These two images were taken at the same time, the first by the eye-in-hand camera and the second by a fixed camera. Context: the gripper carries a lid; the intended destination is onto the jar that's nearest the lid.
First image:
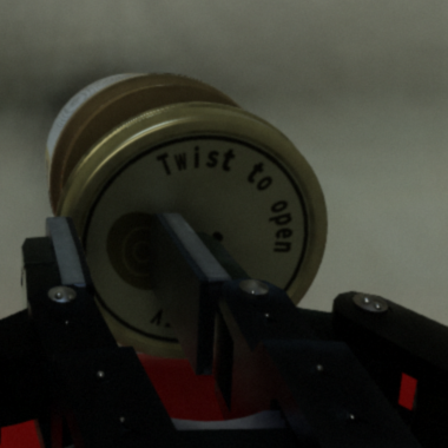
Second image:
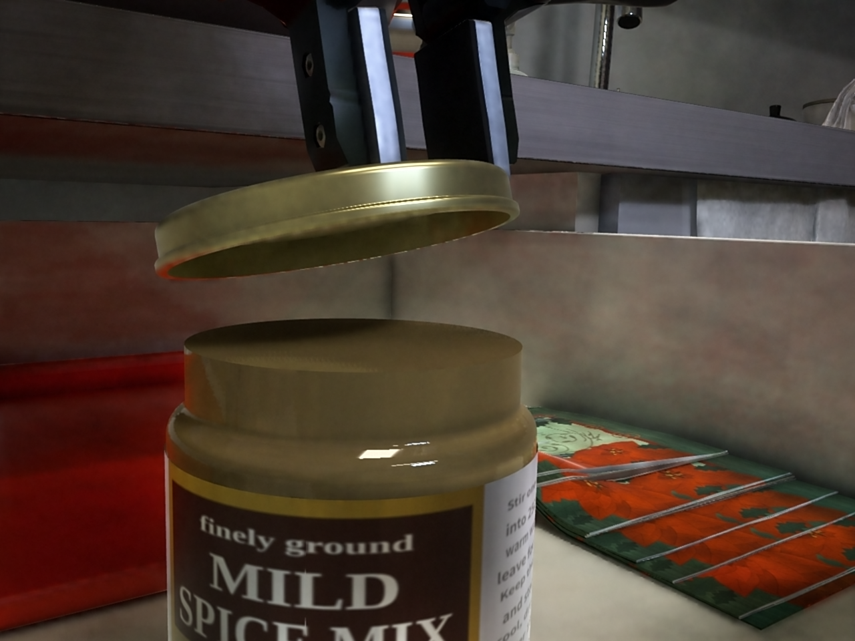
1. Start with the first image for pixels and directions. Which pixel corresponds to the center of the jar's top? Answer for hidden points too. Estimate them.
x=171, y=193
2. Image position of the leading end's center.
x=185, y=229
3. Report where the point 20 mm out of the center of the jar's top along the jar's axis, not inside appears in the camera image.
x=187, y=207
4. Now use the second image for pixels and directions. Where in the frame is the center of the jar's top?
x=356, y=339
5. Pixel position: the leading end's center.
x=342, y=248
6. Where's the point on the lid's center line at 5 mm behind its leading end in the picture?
x=338, y=223
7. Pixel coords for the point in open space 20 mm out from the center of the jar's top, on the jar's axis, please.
x=358, y=239
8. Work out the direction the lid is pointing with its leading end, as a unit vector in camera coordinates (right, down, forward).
[0.17, 0.98, 0.00]
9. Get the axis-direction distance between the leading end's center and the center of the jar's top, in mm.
18.0
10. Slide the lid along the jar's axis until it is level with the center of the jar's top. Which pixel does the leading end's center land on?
x=341, y=335
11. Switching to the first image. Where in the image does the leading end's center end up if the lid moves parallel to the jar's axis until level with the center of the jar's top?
x=170, y=214
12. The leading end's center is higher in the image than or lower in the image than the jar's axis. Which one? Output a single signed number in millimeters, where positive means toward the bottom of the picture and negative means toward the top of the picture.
6.5
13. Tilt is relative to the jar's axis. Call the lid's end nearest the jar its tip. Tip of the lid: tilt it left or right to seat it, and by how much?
Right by 5°
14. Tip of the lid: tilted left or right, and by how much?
Left by 5°
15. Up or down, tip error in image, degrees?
Up 12°
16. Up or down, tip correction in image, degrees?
Down 12°
